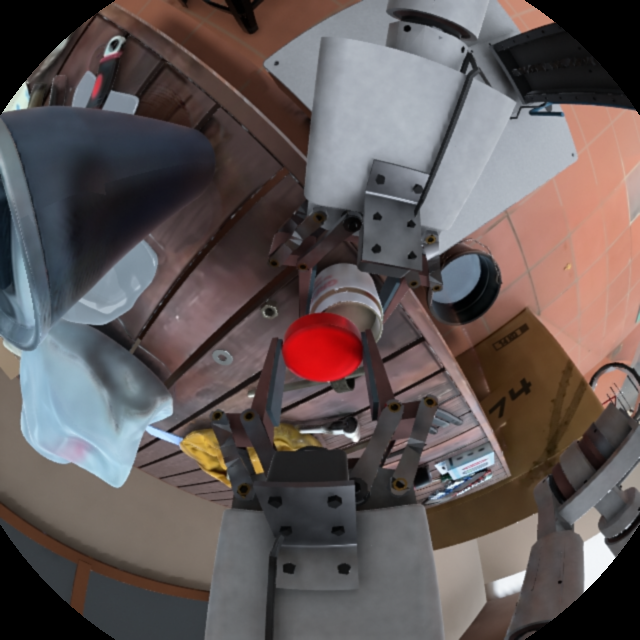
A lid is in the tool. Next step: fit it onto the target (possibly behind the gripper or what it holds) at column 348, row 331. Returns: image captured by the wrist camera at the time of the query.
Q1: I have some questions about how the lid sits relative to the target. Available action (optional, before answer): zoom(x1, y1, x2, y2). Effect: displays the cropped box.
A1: zoom(190, 230, 410, 450)
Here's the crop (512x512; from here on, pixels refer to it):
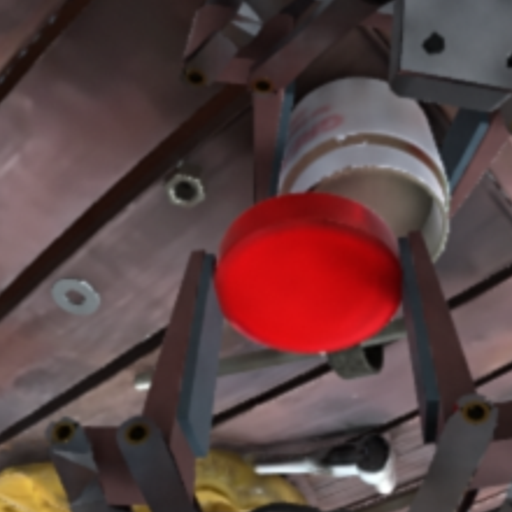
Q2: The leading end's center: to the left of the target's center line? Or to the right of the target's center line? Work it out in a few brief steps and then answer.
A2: Leading end at [308, 265], target at [367, 235]
Gap along the axis ≈ 6.5 mm
Pushed straight on, it lands at [308, 251]
Its miss has a component of 59.9 px to the left
Scale that way ≈ 3.2 px/mm
Offset = 59.9 / 3.2 = 18.7 mm
Answer: Left
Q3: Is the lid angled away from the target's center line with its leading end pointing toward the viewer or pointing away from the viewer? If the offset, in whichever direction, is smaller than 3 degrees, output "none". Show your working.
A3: Leading end at [308, 265]
10 mm back along its center line: [309, 288]
If it were straight, that would be at [308, 287]
The difference has a component of 0.5 px away from the viewer
At about 2.46 px/mm, that's 0.5 / 2.46 = 0.2 mm
Its back end leans asin(0.2 / 10) = 1° that way, so its leading end points toward the viewer
Answer: none
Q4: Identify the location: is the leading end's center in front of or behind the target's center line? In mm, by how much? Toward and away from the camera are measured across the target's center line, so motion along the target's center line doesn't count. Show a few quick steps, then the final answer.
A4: Leading end at [308, 265], target at [367, 235]
Gap along the axis ≈ 6.5 mm
Pushed straight on, it lands at [308, 251]
Its miss has a component of 12.4 px away from the viewer
Scale that way ≈ 2.47 px/mm
Offset = 12.4 / 2.47 = 5.0 mm
Answer: Behind, 5.0 mm
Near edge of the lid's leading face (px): [301, 191]
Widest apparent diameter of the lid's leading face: 182 px
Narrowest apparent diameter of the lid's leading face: 134 px
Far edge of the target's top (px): [368, 294]
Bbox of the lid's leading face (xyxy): [217, 191, 399, 325]
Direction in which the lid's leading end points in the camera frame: [0.00, -0.61, 0.79]
